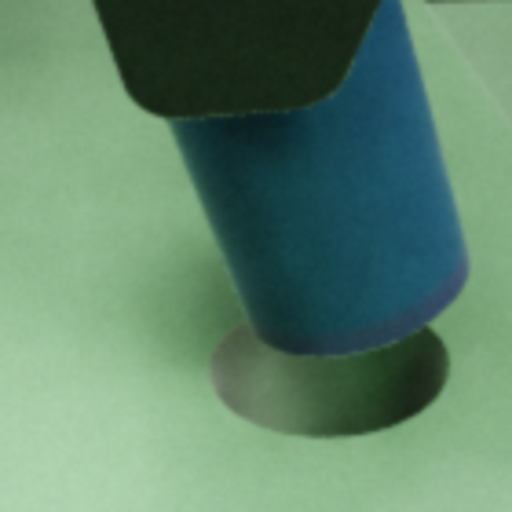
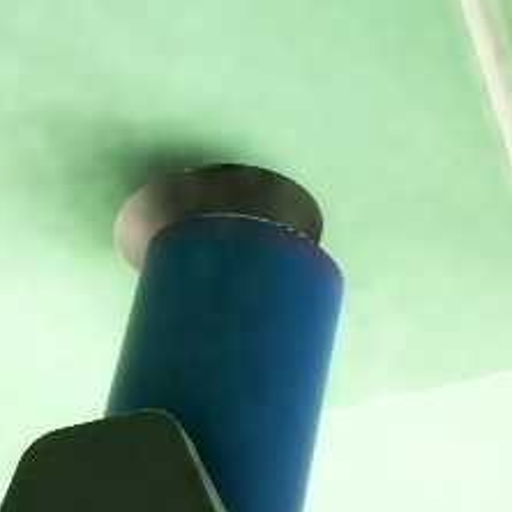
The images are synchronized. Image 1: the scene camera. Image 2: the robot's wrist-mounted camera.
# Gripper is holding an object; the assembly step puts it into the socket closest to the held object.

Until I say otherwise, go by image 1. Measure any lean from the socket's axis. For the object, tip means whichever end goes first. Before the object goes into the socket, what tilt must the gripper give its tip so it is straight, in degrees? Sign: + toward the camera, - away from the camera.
+2°
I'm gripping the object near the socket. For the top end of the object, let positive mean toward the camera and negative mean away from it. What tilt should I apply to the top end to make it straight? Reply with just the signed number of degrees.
-2
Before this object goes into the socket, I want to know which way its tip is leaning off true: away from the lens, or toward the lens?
Away from the lens
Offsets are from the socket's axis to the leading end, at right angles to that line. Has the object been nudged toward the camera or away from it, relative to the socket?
Away from it
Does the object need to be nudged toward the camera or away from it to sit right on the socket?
Toward it
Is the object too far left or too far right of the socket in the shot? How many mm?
Right, 2 mm
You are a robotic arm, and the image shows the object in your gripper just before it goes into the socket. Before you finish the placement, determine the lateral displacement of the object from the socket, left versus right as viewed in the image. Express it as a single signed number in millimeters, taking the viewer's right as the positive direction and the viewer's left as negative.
+2 mm
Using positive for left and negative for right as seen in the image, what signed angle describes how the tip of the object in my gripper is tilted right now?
-14°
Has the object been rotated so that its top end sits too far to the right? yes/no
no
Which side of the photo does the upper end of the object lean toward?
The left.
